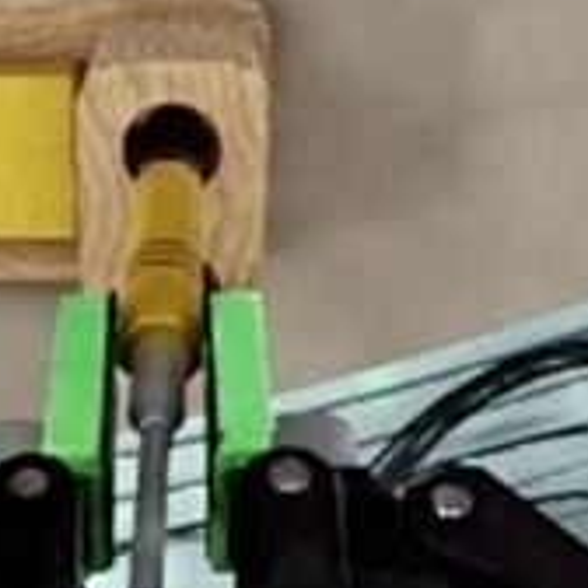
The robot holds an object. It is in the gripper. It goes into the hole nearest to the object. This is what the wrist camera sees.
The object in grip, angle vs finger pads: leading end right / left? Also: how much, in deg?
right, 1°
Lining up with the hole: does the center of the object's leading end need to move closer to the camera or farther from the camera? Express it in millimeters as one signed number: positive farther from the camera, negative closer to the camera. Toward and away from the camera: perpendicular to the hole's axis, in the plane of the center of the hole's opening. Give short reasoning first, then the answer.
Leading end at [170, 176], hole at [171, 150]
Gap along the axis ≈ 28.2 mm
Pushed straight in, it lands at [172, 136]
Its miss has a component of 14.5 px closer to the camera
Scale that way ≈ 3.95 px/mm
Offset = 14.5 / 3.95 = 3.7 mm
Answer: 3.7
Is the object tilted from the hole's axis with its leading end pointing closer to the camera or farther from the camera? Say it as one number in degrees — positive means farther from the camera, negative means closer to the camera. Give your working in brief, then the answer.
Leading end at [170, 176]
50 mm back along its center line: [164, 281]
If it were straight, that would be at [163, 277]
The difference has a component of 4.0 px farther from the camera
At about 5.29 px/mm, that's 4.0 / 5.29 = 0.8 mm
Its rear end leans asin(0.8 / 50) = 1° that way, so its leading end points closer to the camera
Answer: -1
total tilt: 1°
